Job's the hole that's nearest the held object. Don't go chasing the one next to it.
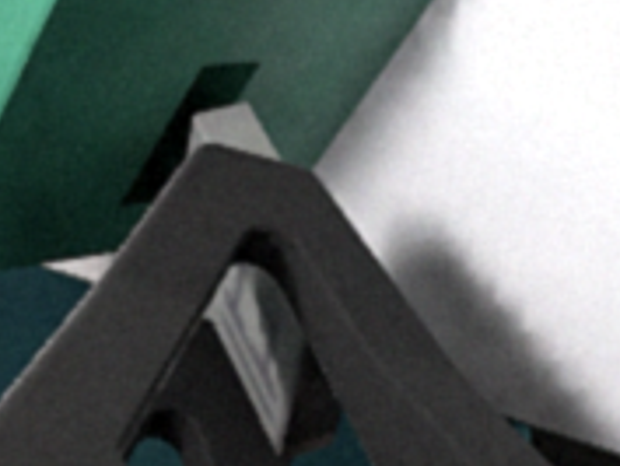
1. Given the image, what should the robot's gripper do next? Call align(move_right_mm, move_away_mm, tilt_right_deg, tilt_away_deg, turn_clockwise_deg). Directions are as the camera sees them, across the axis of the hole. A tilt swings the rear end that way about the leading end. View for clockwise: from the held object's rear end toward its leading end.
align(-0.1, -2.8, 0, 6, 16)
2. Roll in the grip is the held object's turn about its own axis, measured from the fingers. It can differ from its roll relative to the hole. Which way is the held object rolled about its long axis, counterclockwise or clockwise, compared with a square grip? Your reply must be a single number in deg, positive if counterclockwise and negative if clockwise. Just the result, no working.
16
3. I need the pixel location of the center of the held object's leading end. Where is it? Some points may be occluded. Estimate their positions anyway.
[208, 173]
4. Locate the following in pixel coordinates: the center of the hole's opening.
[188, 136]
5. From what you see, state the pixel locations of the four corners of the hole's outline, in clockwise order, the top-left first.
[202, 65], [262, 61], [175, 198], [118, 206]
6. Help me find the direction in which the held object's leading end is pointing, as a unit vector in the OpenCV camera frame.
[-0.37, -0.66, 0.66]
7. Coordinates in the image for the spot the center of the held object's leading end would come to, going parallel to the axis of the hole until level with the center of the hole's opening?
[193, 145]
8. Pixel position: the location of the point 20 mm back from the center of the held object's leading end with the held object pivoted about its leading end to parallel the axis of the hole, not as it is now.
[277, 310]
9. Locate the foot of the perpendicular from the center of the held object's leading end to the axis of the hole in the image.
[202, 164]
